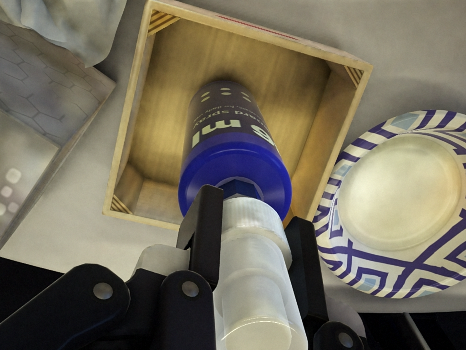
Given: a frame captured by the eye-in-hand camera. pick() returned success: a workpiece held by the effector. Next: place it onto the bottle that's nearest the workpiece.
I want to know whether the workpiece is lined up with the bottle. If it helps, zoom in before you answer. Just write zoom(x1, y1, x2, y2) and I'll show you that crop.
zoom(90, 60, 380, 350)
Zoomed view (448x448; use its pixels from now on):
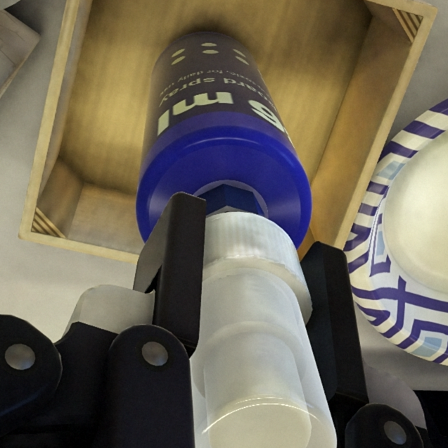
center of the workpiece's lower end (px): (233, 270)
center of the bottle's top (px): (229, 244)
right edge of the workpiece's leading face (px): (298, 260)
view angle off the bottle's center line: 28°
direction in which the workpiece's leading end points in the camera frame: [-0.07, -0.40, 0.91]
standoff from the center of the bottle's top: 33.4 mm
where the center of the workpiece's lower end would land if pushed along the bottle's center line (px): (223, 203)
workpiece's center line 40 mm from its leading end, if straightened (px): (251, 399)
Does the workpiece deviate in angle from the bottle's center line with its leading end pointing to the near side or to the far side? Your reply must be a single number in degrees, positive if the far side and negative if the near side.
-1
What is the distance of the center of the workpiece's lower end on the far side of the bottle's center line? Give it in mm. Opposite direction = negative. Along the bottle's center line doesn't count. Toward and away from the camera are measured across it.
-11.9
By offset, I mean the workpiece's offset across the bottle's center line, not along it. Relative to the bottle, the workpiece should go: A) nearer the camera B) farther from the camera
B
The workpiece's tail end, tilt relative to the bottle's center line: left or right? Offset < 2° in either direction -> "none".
none
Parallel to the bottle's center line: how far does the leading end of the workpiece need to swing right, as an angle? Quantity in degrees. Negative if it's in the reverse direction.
1
